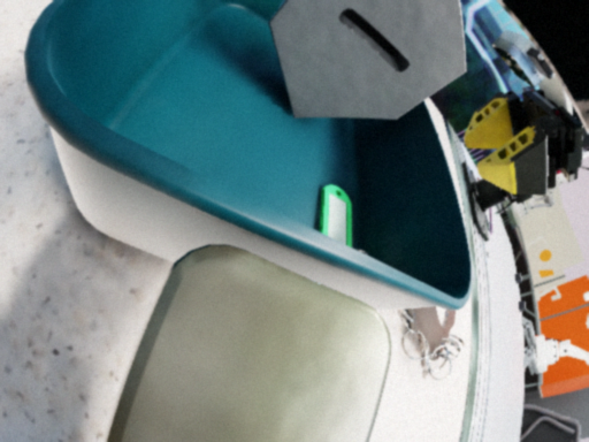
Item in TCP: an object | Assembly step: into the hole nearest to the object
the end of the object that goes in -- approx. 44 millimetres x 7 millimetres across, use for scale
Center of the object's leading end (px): (304, 278)
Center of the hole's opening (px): (376, 41)
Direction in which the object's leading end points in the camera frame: [0.29, -0.82, 0.49]
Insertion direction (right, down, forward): [0.10, -0.86, 0.50]
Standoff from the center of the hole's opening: 121.1 mm
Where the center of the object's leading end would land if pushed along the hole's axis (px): (323, 29)
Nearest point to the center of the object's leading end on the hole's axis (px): (434, 291)
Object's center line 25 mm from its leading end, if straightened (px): (290, 419)

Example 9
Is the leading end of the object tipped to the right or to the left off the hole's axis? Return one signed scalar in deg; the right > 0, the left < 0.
10

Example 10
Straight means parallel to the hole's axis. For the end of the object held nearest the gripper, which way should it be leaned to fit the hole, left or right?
right

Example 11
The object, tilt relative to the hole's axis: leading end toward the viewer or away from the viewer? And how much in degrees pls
Away, 4°

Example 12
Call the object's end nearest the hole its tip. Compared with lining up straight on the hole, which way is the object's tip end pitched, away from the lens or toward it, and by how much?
Away from the lens, 4°

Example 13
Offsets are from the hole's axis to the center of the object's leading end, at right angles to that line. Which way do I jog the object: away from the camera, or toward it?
away

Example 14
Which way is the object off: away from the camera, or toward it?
toward

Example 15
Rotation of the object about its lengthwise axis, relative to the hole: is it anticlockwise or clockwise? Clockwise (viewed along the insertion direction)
Anticlockwise

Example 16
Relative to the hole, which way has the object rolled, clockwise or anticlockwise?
Anticlockwise
